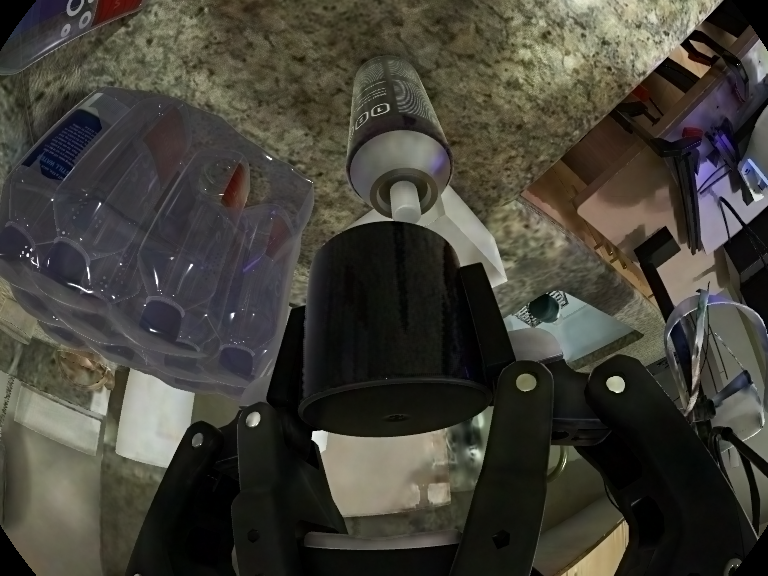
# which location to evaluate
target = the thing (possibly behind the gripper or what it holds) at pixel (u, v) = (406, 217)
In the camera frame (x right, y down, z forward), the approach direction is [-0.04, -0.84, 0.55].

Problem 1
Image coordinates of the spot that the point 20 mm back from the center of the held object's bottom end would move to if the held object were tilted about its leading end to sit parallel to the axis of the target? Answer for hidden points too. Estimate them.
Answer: (387, 333)

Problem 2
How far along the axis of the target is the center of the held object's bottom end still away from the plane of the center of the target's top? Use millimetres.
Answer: 31 mm

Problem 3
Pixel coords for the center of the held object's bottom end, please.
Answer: (385, 280)

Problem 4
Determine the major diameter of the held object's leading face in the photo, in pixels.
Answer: 150

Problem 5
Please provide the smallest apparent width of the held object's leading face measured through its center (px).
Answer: 101

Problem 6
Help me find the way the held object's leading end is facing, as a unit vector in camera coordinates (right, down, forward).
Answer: [-0.06, -0.77, 0.64]

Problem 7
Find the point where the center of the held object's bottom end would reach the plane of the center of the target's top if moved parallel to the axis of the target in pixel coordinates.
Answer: (382, 218)

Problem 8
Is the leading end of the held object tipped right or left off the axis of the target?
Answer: Left

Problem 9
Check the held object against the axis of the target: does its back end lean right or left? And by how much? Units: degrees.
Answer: 2 deg right

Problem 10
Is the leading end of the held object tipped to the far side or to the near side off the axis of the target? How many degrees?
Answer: 6 deg to the far side

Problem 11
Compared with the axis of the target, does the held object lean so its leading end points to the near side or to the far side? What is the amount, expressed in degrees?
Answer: 6 deg to the far side

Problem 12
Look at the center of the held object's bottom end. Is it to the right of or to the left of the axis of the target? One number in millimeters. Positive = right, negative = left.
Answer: -10

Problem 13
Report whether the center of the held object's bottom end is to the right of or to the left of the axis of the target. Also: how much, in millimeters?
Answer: 10 mm left
